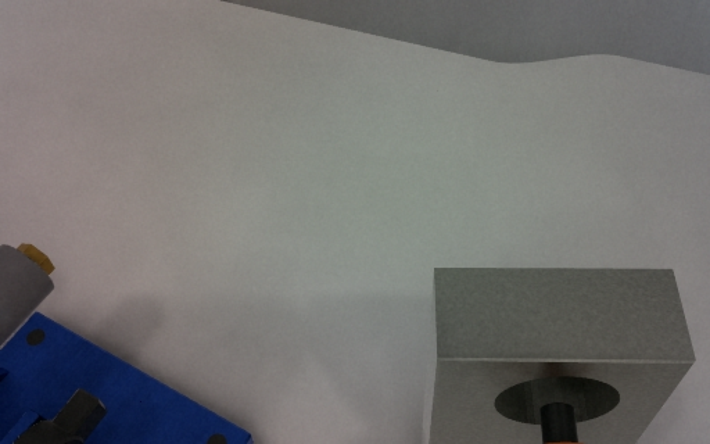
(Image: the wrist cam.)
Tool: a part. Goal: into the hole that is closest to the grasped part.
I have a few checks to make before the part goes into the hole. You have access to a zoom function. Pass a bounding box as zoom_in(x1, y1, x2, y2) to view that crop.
zoom_in(470, 204, 710, 444)
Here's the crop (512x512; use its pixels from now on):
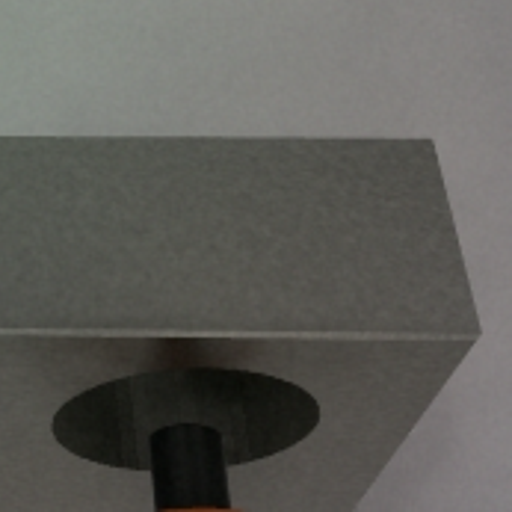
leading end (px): (185, 433)
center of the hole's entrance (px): (183, 423)
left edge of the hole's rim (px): (52, 432)
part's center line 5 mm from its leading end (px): (189, 473)
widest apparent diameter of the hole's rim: 269 px
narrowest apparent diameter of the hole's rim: 102 px
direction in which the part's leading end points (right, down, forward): [0.05, -0.83, 0.55]
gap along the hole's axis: 1.5 mm
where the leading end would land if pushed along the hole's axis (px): (183, 422)
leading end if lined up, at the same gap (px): (185, 434)
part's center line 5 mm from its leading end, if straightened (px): (190, 472)

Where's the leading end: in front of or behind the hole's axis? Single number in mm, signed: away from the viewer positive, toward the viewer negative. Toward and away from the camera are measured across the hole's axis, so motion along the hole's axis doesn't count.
-0.1

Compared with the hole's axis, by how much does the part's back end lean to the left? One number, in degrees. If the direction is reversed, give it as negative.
1

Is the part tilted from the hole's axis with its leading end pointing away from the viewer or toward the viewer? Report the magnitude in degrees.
toward, 2 deg

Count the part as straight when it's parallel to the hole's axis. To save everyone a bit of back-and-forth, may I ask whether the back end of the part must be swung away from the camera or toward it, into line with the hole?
Toward
